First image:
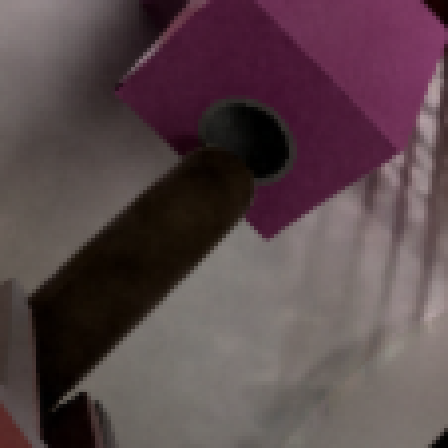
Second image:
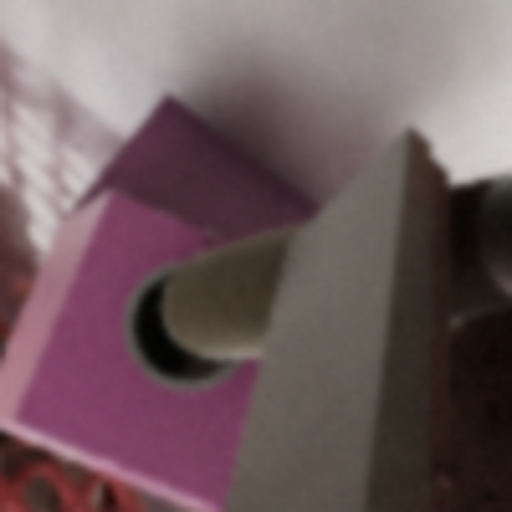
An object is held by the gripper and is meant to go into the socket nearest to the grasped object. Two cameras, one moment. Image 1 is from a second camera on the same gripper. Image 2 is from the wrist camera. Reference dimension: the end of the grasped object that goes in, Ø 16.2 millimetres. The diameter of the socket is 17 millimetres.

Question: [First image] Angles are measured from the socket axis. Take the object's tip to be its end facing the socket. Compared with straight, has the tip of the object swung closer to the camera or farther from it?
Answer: closer
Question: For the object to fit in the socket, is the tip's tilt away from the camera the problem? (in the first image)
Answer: No
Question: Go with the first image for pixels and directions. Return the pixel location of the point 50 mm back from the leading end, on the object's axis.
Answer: [66, 327]
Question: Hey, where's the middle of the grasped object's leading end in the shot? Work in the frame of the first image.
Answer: [224, 176]
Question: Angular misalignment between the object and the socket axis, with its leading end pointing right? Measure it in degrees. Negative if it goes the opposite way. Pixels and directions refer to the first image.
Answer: 9.7
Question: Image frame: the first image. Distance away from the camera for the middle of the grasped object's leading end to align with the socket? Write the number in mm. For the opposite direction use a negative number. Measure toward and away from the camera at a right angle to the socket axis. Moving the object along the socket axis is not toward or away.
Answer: -2.4
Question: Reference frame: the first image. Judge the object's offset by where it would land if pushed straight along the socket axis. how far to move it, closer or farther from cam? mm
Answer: closer, 2.4 mm
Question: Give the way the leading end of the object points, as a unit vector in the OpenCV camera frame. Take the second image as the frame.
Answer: [-0.40, 0.28, 0.87]
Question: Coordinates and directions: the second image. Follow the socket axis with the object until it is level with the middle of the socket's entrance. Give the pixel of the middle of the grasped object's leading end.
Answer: [190, 310]
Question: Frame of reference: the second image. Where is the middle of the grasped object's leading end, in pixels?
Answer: [205, 307]
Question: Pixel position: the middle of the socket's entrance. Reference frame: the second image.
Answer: [188, 326]
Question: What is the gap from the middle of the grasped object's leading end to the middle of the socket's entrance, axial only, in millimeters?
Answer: 9.8 mm
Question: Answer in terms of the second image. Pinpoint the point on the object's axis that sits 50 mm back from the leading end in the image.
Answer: [370, 271]
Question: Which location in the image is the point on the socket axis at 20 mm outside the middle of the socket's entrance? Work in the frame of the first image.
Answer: [211, 199]
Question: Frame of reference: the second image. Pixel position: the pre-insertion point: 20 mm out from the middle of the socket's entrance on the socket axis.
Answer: [220, 320]
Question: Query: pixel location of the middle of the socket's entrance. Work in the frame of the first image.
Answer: [246, 142]
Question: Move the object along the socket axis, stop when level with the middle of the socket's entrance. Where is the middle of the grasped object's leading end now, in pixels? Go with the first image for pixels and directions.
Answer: [241, 149]
